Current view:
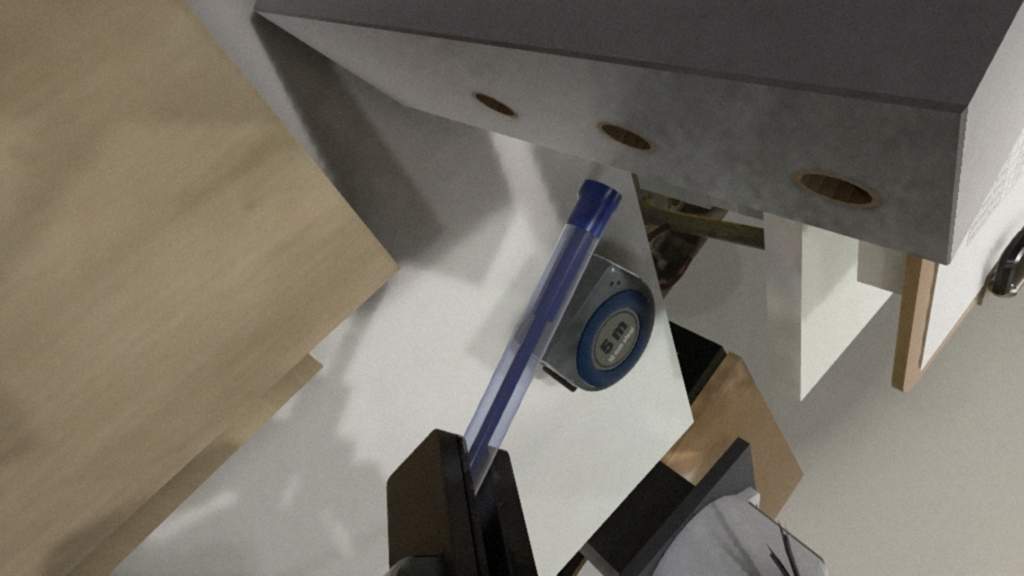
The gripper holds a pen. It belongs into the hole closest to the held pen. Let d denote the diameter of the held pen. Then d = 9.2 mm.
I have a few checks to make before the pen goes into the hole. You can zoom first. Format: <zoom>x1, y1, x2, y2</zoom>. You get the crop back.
<zoom>500, 20, 790, 310</zoom>
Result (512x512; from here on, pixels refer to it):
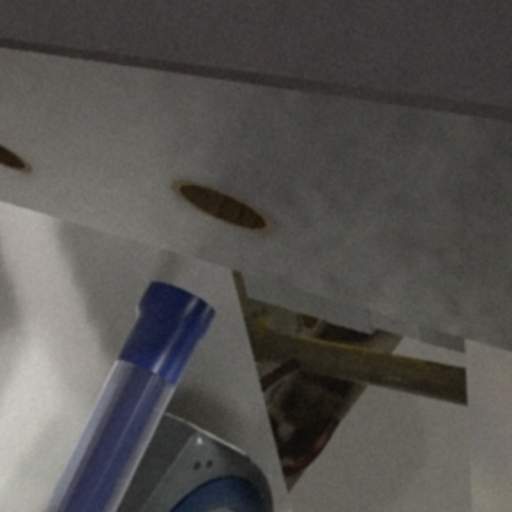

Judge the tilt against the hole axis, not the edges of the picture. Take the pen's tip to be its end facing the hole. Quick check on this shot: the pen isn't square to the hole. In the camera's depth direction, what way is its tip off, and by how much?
Away from the camera, 4°

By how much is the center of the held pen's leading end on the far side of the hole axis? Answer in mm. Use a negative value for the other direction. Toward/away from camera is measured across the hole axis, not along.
4.7

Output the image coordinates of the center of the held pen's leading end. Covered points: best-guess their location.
[182, 298]

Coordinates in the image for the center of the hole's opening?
[222, 207]

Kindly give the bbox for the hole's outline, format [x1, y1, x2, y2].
[179, 184, 266, 229]

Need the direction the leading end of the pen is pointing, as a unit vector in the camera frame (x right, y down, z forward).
[0.43, -0.90, -0.01]

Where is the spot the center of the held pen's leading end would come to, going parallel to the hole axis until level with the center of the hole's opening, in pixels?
[220, 218]

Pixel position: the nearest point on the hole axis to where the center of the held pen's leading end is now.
[182, 291]

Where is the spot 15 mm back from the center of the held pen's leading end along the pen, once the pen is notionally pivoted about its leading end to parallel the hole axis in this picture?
[127, 412]
